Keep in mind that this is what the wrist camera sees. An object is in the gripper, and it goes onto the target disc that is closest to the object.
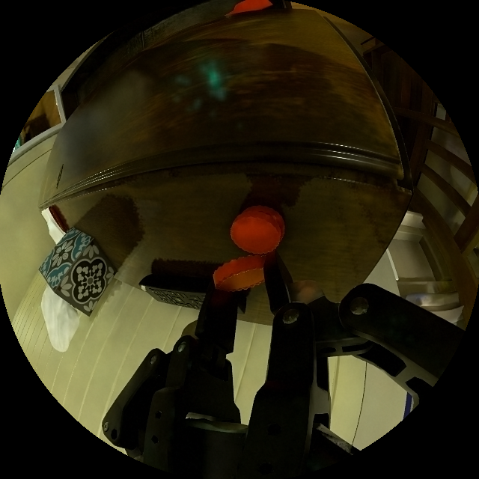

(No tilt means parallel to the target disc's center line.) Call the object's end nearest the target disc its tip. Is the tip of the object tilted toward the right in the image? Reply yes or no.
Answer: no
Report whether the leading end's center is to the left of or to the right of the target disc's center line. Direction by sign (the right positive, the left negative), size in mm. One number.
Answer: -1.6
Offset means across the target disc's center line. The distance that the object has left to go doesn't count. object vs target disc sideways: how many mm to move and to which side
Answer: 1.6 mm, right
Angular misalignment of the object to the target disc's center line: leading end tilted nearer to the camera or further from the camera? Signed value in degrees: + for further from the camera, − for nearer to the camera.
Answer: -8
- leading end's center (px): [242, 269]
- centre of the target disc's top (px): [254, 237]
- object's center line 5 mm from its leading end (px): [244, 278]
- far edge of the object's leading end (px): [237, 280]
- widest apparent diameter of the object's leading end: 60 px
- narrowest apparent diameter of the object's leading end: 22 px
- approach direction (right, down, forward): [0.25, -0.69, 0.68]
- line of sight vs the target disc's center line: 45 degrees
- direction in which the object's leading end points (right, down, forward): [-0.26, -0.81, 0.52]
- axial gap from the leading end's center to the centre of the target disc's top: 25.0 mm
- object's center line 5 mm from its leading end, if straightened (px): [239, 277]
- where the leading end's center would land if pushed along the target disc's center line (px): [251, 237]
